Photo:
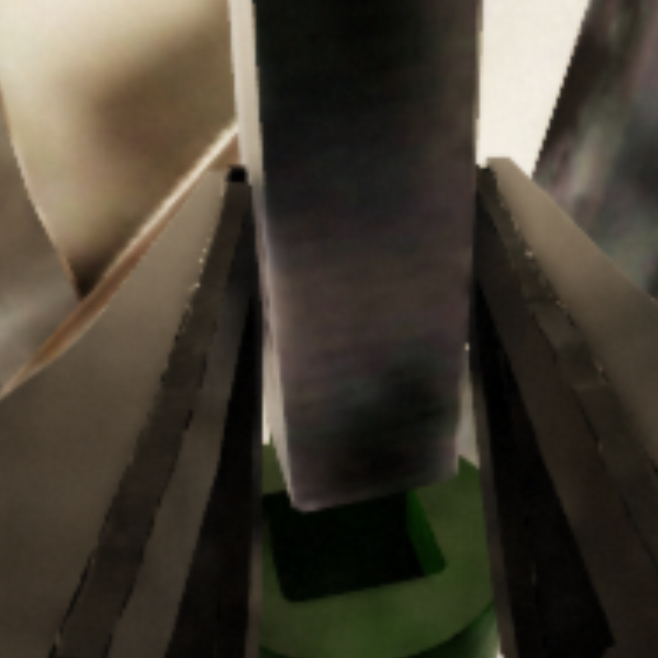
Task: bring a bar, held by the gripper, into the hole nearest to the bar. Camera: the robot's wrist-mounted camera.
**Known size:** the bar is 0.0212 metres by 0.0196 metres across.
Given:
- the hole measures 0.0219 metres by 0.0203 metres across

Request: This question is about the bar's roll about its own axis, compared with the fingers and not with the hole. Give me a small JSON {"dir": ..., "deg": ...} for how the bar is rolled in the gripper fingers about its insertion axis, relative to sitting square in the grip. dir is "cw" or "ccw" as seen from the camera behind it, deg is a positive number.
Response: {"dir": "ccw", "deg": 14}
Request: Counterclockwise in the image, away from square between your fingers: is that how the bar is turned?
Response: Yes
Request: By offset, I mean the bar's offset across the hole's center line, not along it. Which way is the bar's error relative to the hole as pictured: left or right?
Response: Right
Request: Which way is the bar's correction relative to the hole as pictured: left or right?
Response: Left
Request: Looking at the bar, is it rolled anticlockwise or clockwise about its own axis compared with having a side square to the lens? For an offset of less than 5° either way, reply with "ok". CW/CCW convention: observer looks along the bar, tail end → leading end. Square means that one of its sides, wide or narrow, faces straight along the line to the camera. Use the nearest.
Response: anticlockwise
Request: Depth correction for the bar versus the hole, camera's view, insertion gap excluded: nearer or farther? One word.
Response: nearer
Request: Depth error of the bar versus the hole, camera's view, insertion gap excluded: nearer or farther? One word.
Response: farther
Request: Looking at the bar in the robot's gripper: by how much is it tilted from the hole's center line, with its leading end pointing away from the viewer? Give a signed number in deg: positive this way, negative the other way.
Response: 1
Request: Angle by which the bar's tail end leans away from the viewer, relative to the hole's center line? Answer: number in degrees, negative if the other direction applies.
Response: -1
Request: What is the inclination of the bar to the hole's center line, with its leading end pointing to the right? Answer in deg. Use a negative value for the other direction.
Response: 0
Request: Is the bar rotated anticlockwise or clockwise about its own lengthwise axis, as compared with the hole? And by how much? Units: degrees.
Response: 1° anticlockwise
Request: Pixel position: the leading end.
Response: (358, 443)
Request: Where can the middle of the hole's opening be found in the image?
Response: (349, 533)
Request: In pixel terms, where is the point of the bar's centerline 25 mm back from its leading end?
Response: (354, 304)
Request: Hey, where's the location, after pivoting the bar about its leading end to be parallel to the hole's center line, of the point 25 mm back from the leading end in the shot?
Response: (352, 302)
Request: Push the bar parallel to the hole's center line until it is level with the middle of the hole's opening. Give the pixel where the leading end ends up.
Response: (360, 508)
